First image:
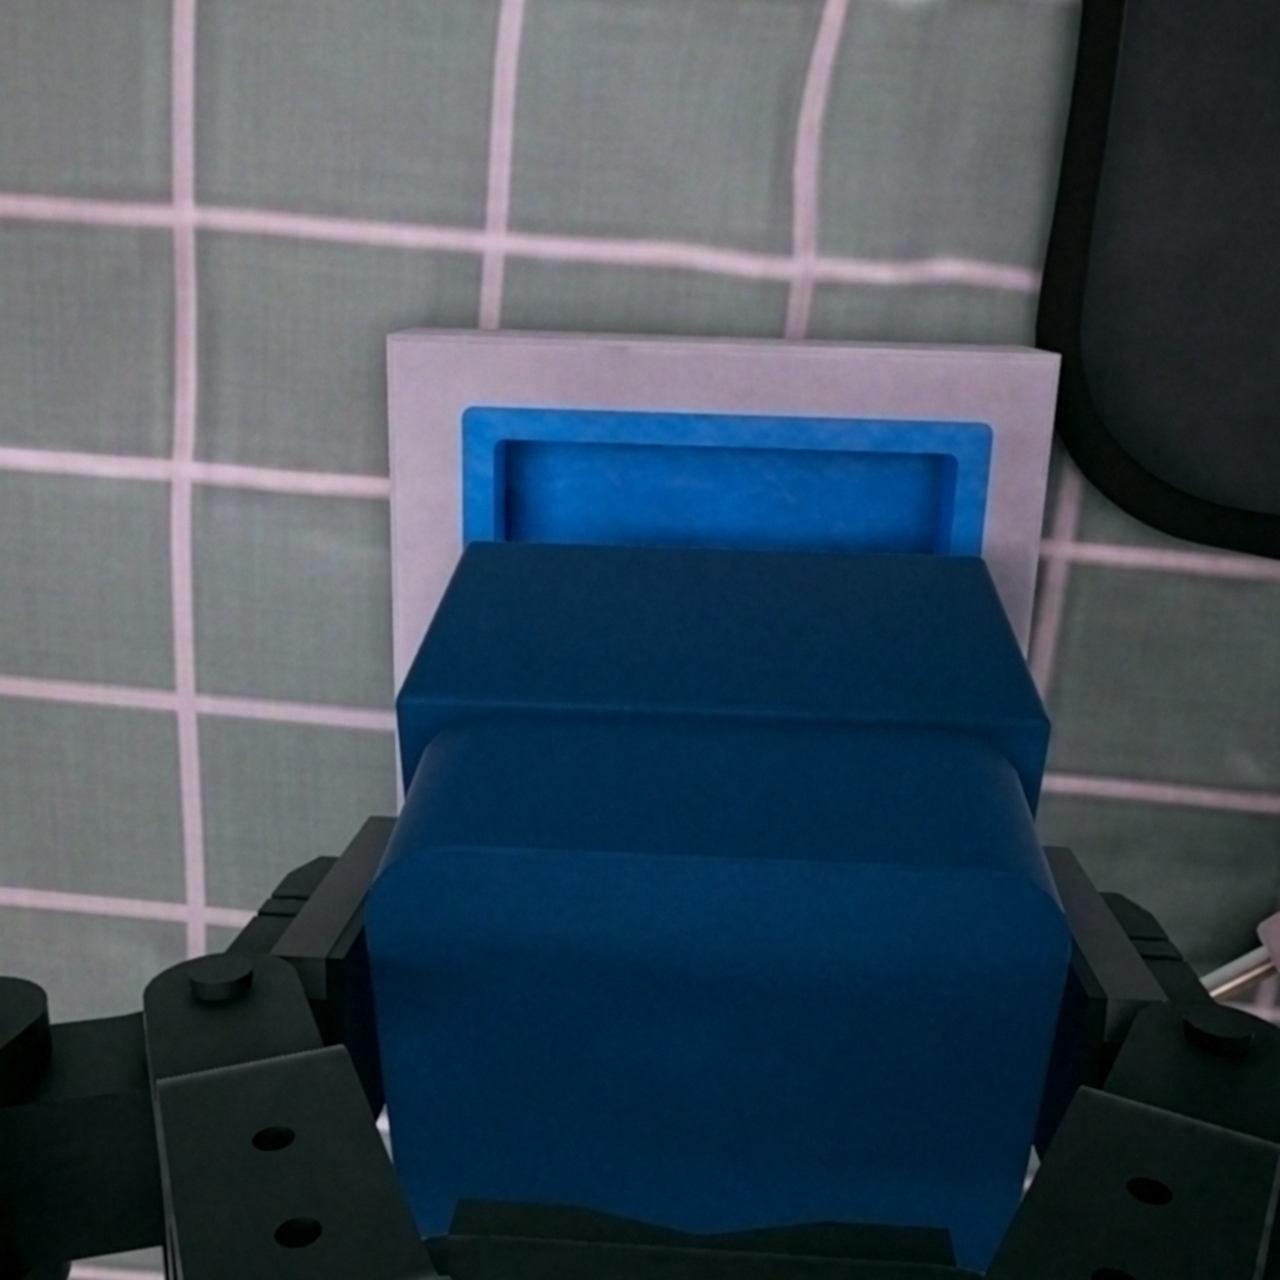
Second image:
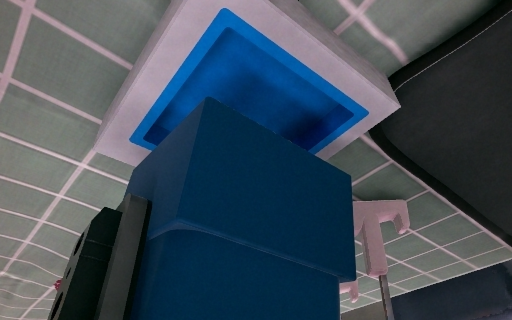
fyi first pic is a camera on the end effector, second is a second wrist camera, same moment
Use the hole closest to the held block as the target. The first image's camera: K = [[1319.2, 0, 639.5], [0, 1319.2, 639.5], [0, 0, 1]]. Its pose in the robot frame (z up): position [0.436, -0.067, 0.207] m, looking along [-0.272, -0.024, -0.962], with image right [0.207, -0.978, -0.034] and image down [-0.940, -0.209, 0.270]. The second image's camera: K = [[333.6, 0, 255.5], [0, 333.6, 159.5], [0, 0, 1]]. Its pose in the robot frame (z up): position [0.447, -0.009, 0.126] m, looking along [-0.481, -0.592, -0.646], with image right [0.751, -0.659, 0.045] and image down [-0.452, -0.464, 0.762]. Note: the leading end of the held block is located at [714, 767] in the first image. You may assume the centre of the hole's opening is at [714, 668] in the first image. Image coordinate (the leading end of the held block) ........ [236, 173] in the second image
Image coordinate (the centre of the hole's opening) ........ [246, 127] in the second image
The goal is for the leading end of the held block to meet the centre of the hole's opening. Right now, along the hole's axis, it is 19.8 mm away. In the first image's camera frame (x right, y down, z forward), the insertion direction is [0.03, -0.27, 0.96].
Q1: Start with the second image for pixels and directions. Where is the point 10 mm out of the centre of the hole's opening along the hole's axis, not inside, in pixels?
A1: [247, 144]
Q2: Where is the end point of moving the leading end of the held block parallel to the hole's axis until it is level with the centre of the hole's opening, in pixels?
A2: [236, 137]
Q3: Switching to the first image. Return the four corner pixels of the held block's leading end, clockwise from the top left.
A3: [463, 538], [988, 555], [931, 963], [488, 942]
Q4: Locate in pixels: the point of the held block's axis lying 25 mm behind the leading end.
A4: [711, 885]
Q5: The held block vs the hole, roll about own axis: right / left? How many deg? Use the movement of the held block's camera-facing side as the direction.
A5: 1° left
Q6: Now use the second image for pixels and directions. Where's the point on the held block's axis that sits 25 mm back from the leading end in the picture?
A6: [226, 233]
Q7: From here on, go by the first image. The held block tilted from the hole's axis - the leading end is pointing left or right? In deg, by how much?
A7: 3° right
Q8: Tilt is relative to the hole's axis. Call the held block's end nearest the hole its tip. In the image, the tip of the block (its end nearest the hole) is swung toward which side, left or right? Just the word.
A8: right
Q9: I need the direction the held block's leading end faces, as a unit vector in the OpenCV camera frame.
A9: [0.07, -0.46, 0.88]
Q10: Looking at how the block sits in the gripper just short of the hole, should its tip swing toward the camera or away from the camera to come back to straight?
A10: Its tip should swing 12° away from the camera.
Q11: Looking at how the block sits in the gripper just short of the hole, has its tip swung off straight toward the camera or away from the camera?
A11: Its tip has swung 12° toward the camera.
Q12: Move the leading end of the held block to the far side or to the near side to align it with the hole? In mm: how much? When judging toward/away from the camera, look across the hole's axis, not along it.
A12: 7.5 mm to the near side
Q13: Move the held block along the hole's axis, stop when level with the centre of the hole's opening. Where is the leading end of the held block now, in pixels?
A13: [712, 718]
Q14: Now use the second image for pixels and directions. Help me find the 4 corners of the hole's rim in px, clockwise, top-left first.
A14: [227, 25], [355, 114], [258, 188], [141, 139]
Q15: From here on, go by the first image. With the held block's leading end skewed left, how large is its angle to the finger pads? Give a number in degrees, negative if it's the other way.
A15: 0
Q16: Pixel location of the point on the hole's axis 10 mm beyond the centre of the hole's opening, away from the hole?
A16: [716, 690]
